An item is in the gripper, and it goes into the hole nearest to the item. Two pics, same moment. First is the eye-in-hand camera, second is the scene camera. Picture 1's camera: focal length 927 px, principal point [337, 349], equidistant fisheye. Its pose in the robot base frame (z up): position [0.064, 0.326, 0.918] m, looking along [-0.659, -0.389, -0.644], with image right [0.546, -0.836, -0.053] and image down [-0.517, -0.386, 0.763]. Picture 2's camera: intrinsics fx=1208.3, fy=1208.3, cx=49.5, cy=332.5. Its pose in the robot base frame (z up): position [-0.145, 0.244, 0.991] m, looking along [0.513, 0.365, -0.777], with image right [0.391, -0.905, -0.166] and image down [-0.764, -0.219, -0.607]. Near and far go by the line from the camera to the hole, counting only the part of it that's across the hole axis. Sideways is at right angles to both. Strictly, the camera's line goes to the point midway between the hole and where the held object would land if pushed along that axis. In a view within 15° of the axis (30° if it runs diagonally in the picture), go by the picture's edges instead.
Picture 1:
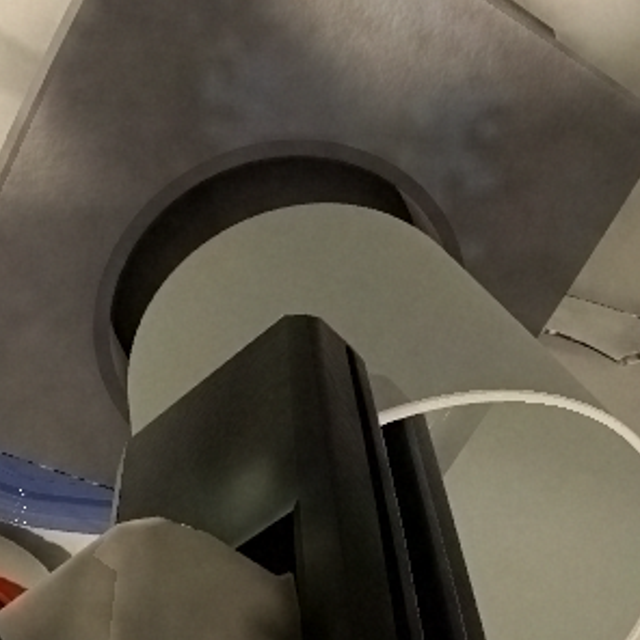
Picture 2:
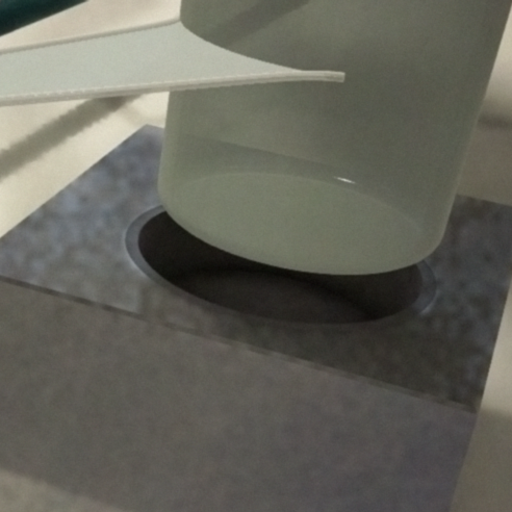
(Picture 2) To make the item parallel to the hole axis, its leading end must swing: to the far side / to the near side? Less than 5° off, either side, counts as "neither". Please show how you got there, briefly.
Leading end at [295, 218]
30 mm back along its center line: [334, 33]
If it were straight, that would be at [332, 33]
The difference has a component of 0.3 px to the far side
At about 1.59 px/mm, that's 0.3 / 1.59 = 0.2 mm
Its back end leans asin(0.2 / 30) = 0° that way
=> neither
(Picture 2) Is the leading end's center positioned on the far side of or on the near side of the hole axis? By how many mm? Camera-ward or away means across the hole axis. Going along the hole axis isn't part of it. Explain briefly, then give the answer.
Picture 2: leading end at [295, 218], hole at [278, 256]
Picture 1: leading end at [305, 366], hole at [287, 325]
Let g be the gap along the axis, d the offset away from picture 2's camera, and s the offset to the right in picture 2
s ≈ 1.4 mm
In picture 2 it looks 6.3 mm out along the axis: 0.92 g + 0.4 d = 6.3
In picture 1 it looks 5.7 mm out along the axis: 0.49 g - 0.65 d + 0.58 s = 5.7
Solving: g = 7.6 mm, d = -1.8 mm
=> 1.8 mm to the near side
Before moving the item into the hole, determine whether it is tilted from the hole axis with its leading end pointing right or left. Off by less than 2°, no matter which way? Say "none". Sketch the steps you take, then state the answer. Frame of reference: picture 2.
Leading end at [295, 218]
30 mm back along its center line: [334, 33]
If it were straight, that would be at [332, 33]
The difference has a component of 1.7 px right
At about 6.85 px/mm, that's 1.7 / 6.85 = 0.2 mm
Its back end leans asin(0.2 / 30) = 0° that way
=> none
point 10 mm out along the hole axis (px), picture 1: [304, 361]
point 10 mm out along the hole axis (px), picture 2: [289, 199]
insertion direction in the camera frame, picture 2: [-0.09, 0.87, 0.48]
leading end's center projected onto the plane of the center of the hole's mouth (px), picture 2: [286, 261]
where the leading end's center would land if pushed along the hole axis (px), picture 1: [292, 339]
